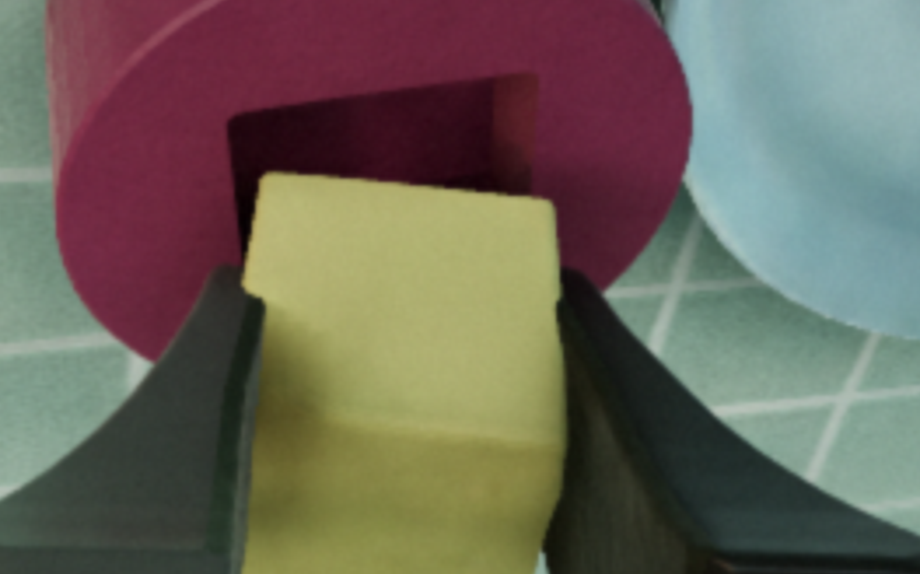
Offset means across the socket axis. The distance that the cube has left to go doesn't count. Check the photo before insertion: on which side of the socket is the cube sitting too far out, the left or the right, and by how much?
The left, 2 mm
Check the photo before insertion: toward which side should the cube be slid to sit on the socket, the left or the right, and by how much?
The right, 2 mm
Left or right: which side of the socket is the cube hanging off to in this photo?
left
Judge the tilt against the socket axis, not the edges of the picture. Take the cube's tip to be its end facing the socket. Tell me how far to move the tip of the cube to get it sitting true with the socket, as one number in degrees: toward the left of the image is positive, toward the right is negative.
14°
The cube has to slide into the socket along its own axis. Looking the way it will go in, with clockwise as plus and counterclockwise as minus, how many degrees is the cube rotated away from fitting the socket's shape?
+5°
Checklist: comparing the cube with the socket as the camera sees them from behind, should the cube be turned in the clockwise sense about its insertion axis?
No
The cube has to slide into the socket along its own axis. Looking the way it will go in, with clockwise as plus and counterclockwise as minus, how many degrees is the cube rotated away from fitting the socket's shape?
+5°
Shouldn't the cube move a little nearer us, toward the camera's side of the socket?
Yes
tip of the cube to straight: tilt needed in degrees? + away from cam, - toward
-4°
